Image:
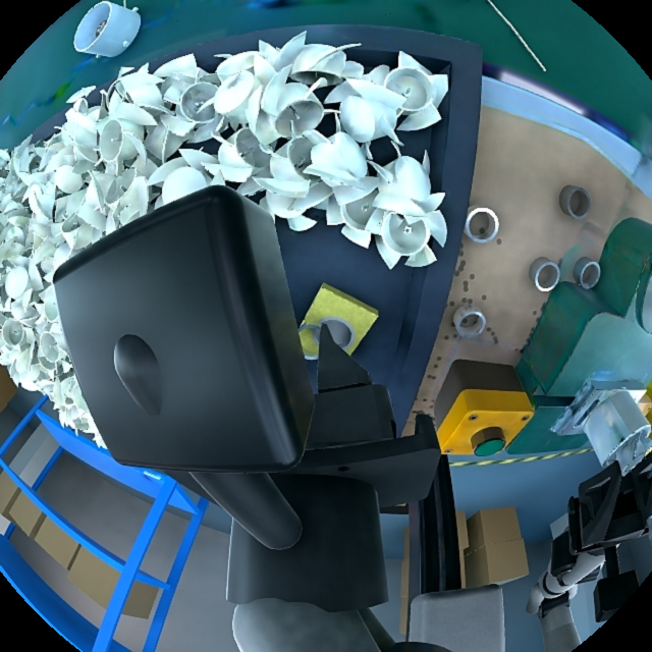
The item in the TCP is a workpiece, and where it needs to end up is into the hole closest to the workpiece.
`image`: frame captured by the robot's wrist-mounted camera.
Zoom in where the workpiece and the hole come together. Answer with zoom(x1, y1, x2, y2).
zoom(220, 250, 350, 380)
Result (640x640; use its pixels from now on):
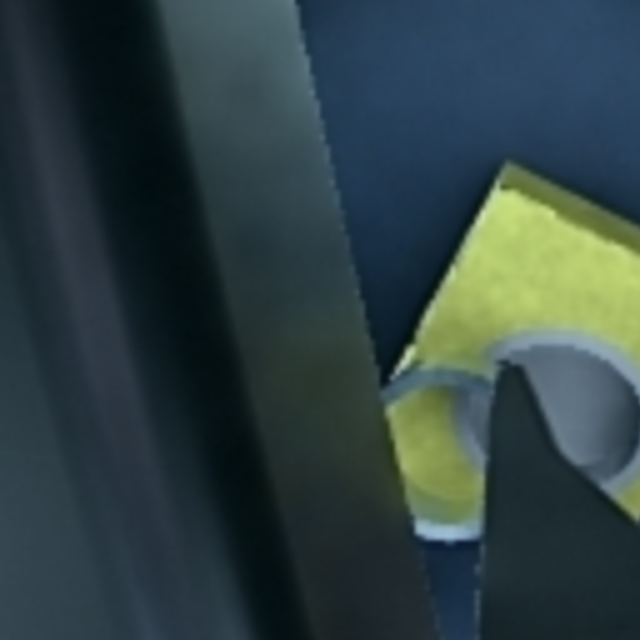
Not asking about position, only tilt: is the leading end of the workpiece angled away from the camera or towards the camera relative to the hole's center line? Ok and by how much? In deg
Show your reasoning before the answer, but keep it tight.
Leading end at (457, 434)
10 mm back along its center line: (446, 453)
If it were straight, that would be at (444, 476)
The difference has a component of 20.6 px towards the camera
At about 6.04 px/mm, that's 20.6 / 6.04 = 3.4 mm
Its back end leans asin(3.4 / 10) = 20° that way, so its leading end points away from the camera
=> 20° away
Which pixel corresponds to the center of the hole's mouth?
(556, 420)
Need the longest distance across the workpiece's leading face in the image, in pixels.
170
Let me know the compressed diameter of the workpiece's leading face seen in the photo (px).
161
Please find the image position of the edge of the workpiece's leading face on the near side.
(478, 354)
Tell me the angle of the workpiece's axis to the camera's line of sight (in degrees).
17
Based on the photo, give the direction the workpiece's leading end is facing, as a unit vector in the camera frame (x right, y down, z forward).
[0.11, -0.20, 0.97]
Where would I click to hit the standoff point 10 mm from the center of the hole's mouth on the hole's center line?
(548, 460)
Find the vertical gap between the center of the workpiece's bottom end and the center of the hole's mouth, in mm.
8.5
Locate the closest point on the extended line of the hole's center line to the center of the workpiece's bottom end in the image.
(549, 454)
